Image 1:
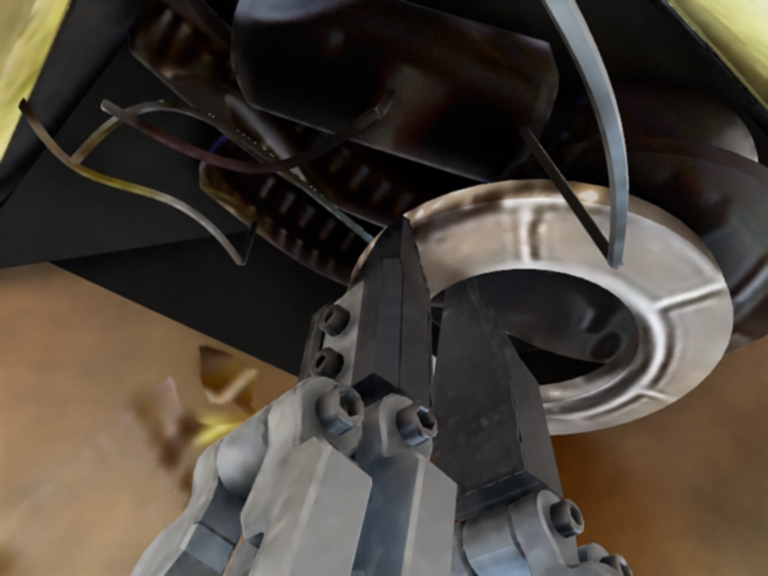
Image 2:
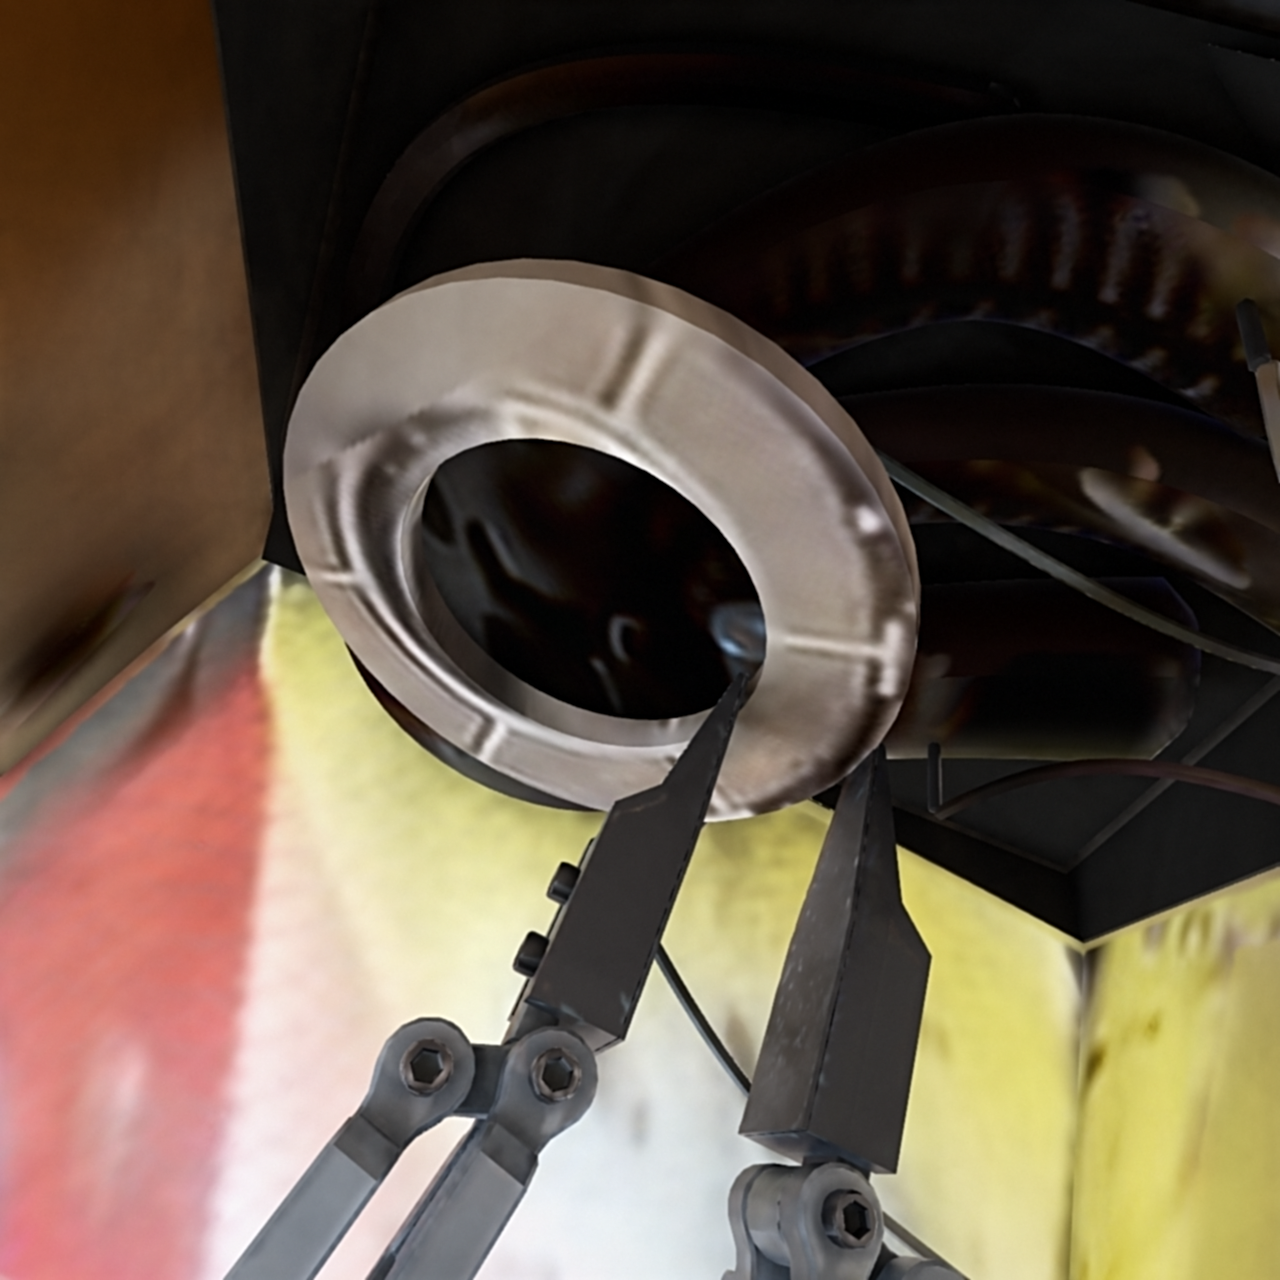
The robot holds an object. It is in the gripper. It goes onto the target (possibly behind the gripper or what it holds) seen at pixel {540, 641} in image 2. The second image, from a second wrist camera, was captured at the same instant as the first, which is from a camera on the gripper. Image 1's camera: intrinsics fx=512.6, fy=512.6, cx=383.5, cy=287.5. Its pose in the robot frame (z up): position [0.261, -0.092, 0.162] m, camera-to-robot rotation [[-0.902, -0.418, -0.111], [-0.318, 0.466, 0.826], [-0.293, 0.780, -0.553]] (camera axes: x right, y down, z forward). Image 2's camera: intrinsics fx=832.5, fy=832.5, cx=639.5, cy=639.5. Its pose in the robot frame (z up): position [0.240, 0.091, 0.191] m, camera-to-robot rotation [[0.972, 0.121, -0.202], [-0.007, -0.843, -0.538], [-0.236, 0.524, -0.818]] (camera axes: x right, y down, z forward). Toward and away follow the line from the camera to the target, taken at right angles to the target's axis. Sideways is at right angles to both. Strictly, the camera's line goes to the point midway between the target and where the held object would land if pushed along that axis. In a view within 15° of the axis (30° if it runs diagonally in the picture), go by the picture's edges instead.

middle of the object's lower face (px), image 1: (519, 327)
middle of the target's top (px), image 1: (612, 281)
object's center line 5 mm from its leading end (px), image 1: (520, 341)
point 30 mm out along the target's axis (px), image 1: (607, 376)
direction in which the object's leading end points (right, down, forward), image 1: [0.15, -0.72, 0.67]
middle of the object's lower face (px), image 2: (590, 588)
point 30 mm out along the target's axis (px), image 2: (479, 737)
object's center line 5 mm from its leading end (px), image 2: (579, 607)
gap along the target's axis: 12.7 mm
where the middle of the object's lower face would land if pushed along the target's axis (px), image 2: (611, 554)
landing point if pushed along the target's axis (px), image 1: (525, 293)

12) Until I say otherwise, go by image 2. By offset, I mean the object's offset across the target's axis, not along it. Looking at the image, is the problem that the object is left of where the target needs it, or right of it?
It's right of it.

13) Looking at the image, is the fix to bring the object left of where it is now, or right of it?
The fix is to bring it left.

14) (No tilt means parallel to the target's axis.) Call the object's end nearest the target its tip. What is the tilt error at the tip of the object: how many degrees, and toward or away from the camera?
11° toward the camera

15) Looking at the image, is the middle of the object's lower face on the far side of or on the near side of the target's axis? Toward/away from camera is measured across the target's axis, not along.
near side

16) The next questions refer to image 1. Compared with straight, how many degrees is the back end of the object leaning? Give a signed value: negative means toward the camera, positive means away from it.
-6°

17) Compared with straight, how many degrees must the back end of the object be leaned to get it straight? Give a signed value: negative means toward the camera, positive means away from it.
+6°
